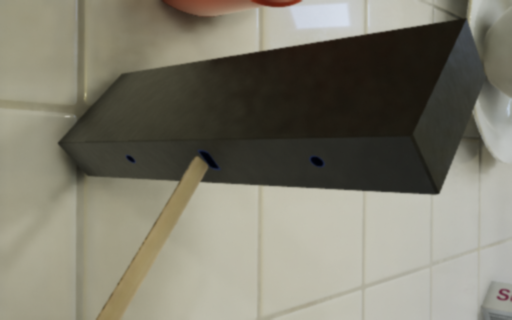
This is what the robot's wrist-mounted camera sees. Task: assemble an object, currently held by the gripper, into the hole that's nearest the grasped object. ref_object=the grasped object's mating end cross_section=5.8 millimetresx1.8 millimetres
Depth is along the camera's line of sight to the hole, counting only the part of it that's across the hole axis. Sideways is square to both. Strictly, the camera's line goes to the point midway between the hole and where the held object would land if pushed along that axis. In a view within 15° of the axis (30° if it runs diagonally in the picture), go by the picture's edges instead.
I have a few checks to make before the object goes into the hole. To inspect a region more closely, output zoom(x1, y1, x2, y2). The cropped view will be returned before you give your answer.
zoom(130, 130, 250, 250)
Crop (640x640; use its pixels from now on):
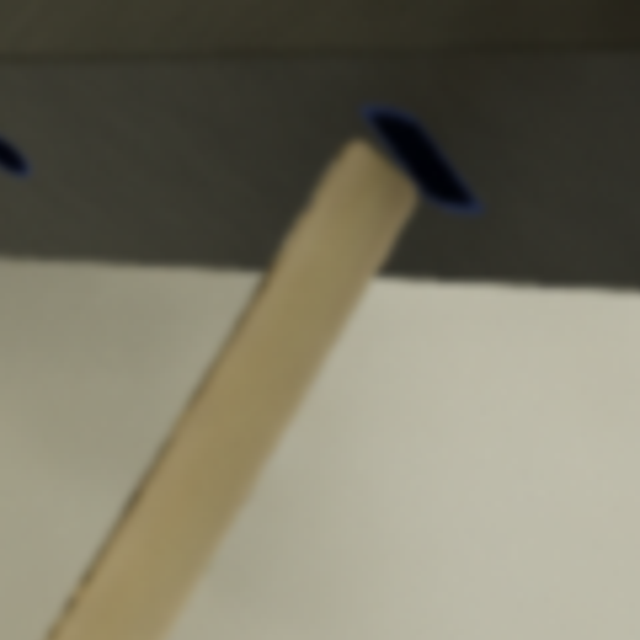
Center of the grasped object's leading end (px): (383, 166)
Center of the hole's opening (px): (422, 160)
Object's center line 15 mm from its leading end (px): (259, 365)
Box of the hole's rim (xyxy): [371, 114, 473, 205]
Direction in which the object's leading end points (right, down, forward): [0.39, -0.71, 0.58]
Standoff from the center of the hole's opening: 0.26 cm
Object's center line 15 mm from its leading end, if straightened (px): (240, 365)
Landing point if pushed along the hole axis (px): (407, 134)

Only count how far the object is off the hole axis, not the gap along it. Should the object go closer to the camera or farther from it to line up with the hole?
Farther

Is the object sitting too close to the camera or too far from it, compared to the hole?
Too close

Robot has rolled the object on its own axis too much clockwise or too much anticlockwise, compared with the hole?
anticlockwise

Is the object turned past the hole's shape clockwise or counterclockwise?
counterclockwise

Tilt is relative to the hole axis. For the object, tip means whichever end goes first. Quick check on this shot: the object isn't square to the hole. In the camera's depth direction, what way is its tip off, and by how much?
Away from the camera, 5°

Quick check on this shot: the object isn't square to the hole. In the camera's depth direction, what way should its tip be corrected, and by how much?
Toward the camera, 5°

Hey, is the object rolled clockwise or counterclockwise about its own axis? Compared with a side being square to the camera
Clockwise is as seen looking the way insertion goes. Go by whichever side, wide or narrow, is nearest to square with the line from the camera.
Clockwise

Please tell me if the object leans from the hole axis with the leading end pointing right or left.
Left

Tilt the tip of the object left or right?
Right

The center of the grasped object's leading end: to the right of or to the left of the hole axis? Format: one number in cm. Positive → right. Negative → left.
-0.16

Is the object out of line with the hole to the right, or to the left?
left
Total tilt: 6°
